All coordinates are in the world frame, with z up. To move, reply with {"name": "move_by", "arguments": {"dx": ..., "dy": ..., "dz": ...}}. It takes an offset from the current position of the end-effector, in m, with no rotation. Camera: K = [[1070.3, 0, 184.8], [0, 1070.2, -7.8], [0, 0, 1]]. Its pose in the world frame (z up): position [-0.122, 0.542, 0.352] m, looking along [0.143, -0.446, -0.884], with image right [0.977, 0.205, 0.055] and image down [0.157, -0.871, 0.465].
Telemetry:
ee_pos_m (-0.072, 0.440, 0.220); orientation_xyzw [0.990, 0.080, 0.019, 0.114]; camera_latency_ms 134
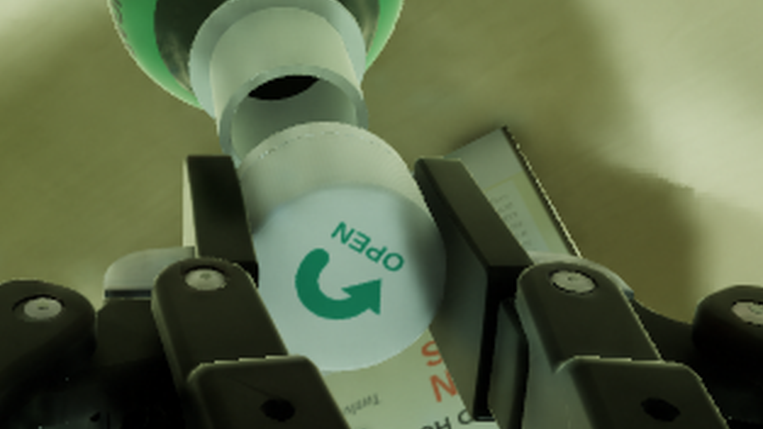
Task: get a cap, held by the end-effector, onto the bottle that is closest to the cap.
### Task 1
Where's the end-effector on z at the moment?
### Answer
0.220
